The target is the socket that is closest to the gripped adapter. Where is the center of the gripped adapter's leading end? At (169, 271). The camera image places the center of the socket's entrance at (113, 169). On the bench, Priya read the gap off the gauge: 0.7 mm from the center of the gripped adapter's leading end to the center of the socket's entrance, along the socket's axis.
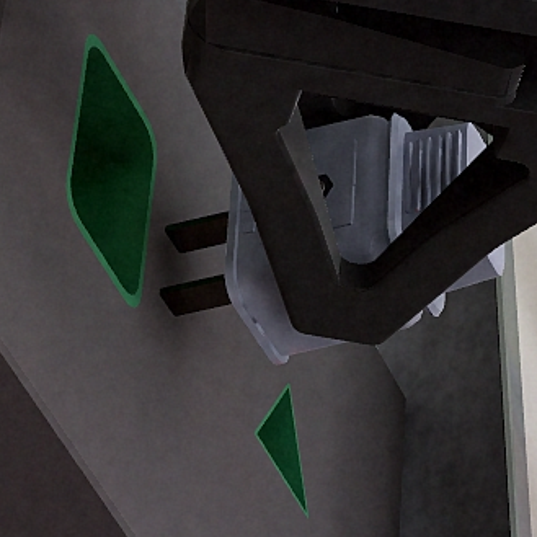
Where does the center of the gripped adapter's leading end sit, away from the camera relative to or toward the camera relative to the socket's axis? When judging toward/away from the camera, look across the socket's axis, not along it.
Away
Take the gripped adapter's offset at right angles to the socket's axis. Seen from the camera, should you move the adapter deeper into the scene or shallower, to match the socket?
Shallower
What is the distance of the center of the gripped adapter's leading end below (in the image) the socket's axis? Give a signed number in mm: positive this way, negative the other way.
17.8
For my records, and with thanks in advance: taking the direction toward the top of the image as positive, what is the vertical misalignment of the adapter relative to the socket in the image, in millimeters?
-17.8 mm
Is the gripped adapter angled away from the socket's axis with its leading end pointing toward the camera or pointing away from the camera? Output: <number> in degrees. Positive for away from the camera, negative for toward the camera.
1
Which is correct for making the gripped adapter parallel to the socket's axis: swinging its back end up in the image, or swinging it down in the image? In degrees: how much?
0 degrees
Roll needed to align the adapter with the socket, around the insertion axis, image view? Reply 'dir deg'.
cw 3
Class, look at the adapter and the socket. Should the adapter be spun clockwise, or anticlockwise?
clockwise
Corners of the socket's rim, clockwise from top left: (90, 33), (155, 140), (136, 307), (67, 200)
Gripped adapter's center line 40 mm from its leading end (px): (401, 218)
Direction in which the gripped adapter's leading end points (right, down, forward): [-0.91, 0.22, 0.35]
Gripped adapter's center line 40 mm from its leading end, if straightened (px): (401, 217)
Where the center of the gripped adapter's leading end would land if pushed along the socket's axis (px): (164, 272)
